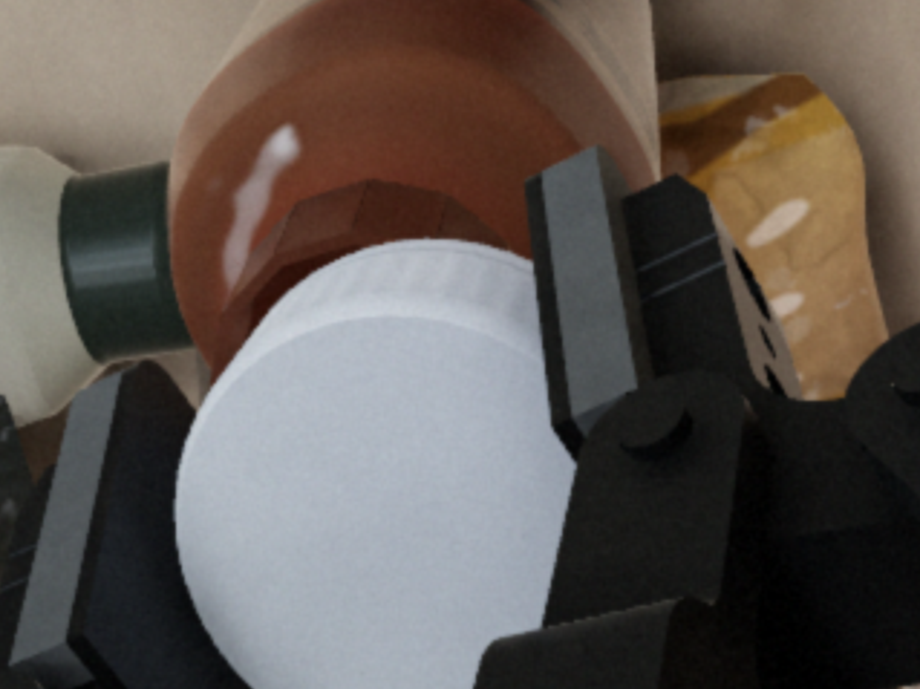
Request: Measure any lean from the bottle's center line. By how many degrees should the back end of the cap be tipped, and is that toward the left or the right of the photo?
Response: 4.7°, toward the right.
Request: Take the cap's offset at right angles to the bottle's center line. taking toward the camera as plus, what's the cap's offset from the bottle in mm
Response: +11.1 mm
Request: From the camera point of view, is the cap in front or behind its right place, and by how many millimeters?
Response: In front, 11.1 mm
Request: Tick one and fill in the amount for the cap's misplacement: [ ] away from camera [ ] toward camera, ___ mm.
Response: Toward camera, 11.1 mm
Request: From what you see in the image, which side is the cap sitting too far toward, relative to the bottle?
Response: The right
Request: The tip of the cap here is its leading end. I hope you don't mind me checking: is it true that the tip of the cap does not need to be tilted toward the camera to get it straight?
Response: No
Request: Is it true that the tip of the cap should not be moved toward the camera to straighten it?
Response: No
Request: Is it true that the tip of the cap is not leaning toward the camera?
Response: Yes
